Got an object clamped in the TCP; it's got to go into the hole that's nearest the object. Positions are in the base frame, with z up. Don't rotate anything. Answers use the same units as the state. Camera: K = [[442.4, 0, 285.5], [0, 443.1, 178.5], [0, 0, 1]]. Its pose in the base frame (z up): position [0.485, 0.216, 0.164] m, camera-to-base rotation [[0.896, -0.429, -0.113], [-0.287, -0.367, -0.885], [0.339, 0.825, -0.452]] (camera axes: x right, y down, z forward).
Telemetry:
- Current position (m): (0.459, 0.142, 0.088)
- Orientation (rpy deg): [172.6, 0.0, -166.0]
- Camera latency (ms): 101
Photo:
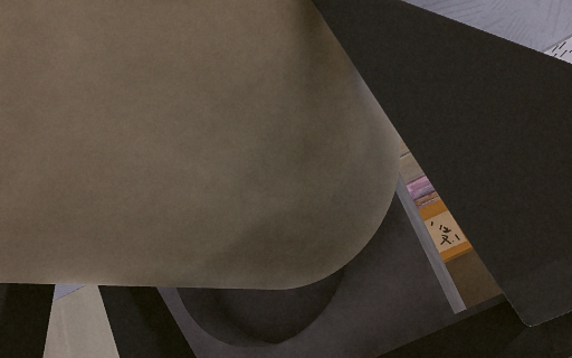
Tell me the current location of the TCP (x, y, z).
(0.459, 0.142, 0.088)
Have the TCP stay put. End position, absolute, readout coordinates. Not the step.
(0.459, 0.142, 0.088)
